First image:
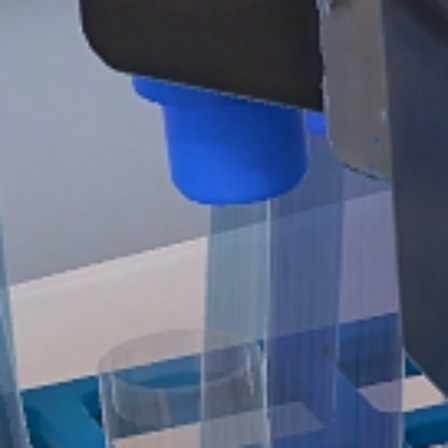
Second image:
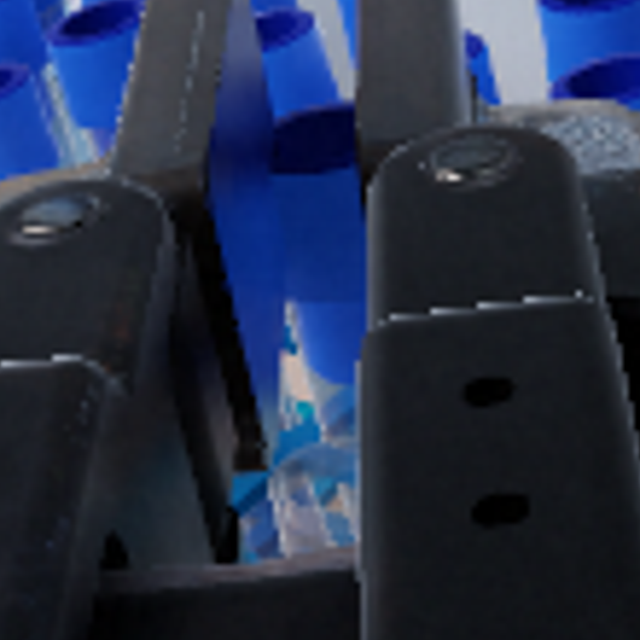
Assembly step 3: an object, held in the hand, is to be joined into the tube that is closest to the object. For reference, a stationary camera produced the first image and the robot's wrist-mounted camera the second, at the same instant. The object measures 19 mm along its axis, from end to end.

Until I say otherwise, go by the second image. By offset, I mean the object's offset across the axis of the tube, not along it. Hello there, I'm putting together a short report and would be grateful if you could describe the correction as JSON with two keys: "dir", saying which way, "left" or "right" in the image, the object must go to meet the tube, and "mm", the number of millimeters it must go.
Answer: {"dir": "left", "mm": 4.1}
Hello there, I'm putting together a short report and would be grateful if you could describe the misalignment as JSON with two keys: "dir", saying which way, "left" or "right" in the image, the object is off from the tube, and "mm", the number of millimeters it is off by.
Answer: {"dir": "right", "mm": 4.1}
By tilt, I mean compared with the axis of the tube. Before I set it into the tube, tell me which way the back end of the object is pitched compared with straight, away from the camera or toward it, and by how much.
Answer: Away from the camera by 2°
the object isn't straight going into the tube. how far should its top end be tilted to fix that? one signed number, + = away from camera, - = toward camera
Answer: -2°
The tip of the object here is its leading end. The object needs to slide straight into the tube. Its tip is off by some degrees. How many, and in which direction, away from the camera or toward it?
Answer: 2 degrees, toward the camera.
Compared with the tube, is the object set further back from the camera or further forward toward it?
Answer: Further forward
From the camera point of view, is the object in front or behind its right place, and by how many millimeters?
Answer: In front, 4.2 mm
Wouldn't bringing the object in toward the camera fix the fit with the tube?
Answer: No
